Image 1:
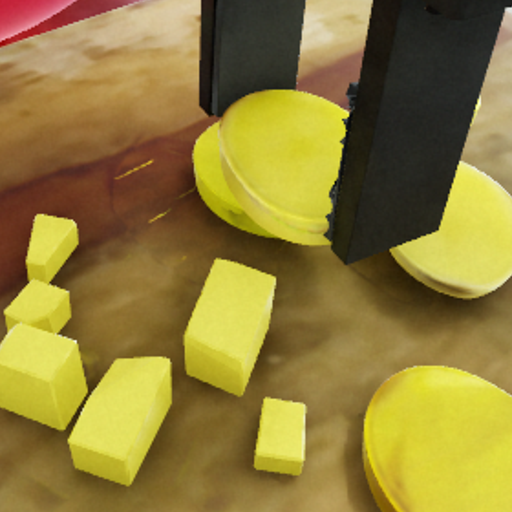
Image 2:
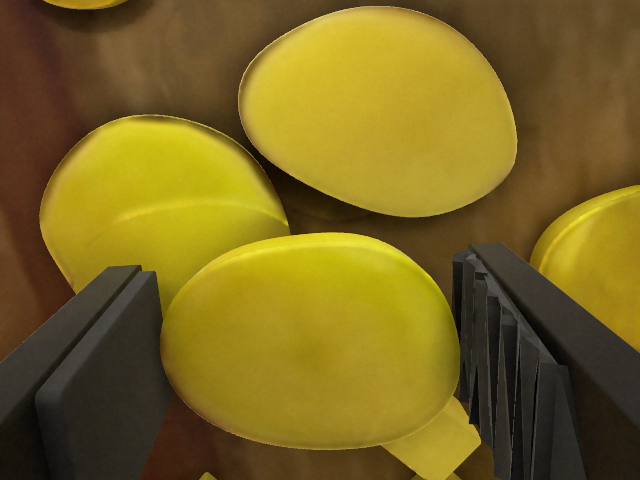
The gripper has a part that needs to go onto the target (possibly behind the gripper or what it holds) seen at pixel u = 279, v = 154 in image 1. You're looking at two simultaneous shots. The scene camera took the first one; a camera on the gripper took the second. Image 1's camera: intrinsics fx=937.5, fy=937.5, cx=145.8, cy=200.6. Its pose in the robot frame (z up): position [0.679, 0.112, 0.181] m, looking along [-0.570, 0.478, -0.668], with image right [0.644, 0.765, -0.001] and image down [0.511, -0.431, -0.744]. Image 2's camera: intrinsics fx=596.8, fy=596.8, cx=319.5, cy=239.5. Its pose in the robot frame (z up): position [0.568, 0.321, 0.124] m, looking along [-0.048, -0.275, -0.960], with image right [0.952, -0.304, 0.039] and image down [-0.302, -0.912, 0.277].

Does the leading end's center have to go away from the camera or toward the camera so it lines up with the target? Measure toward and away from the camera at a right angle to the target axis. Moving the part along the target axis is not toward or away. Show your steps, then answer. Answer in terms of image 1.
Image 1: leading end at [298, 177], target at [279, 154]
Image 2: leading end at [311, 329], target at [169, 241]
Let g be the gap along the axis, d the offset away from image 1's camera, and s the offset to the right in image 1
s ≈ 6.4 mm
In image 1 it looks -5.6 mm out along the axis: 0.78 g + 0.62 d - 0.01 s = -5.6
In image 2 it looks 33.4 mm across the axis (right is positive): -1.0 d - 0.07 s = 33.4
Solving: g = 19.8 mm, d = -33.8 mm
Final answer: away
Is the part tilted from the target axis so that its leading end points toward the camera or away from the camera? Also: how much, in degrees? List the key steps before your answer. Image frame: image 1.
If it were straight, the part would be seen about 50° from end-on
It's seen about 51° from end-on
Its tail end leans 51 - 50 = 1° away from the camera, so its leading end points toward the camera
Final answer: 1 degree toward
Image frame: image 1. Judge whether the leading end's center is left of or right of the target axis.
right
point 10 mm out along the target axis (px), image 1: [281, 129]
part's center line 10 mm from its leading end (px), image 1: [301, 148]
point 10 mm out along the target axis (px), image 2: [159, 254]
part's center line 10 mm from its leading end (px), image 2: [311, 352]
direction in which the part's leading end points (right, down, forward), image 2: [-0.03, -0.28, 0.96]
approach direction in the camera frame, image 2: [-0.04, -0.28, 0.96]
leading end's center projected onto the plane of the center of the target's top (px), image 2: [308, 294]
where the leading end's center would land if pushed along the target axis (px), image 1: [290, 229]
